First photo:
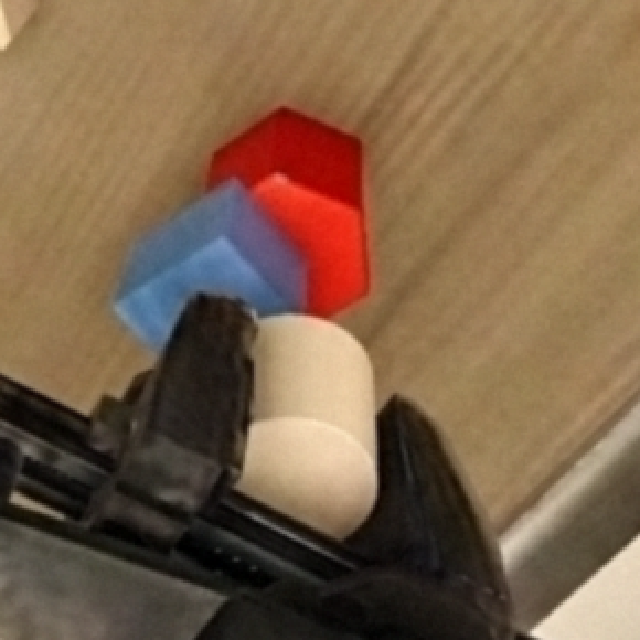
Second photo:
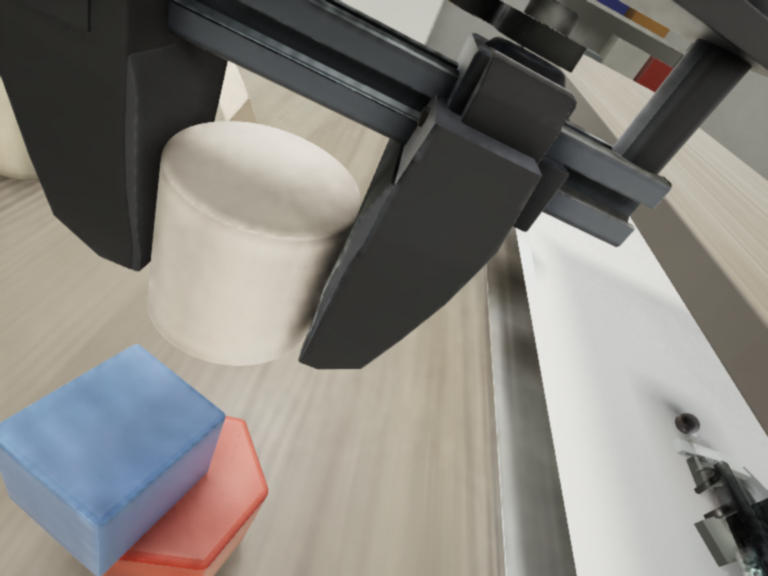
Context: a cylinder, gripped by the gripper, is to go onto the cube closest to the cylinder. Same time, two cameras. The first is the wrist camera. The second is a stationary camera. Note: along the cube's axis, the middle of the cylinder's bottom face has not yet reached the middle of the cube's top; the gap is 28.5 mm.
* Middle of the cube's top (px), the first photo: x=207, y=319
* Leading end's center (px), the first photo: x=291, y=380
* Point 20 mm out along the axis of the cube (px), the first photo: x=196, y=375
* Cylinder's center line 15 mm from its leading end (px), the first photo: x=287, y=432
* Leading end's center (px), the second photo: x=235, y=301
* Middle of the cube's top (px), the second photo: x=119, y=420
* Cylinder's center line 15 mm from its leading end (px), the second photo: x=251, y=243
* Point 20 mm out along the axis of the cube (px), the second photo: x=121, y=361
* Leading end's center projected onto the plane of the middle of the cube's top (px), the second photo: x=213, y=385
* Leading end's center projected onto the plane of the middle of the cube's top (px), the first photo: x=296, y=298
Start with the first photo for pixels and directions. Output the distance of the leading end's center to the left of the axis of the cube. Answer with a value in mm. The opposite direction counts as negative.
-17.8
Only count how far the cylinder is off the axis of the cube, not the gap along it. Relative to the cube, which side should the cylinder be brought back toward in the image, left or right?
Left
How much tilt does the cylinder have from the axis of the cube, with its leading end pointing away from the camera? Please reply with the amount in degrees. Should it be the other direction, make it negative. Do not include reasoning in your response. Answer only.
-1
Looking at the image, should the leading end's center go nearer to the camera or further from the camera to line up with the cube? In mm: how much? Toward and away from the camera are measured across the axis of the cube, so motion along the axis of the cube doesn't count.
8.0 mm further
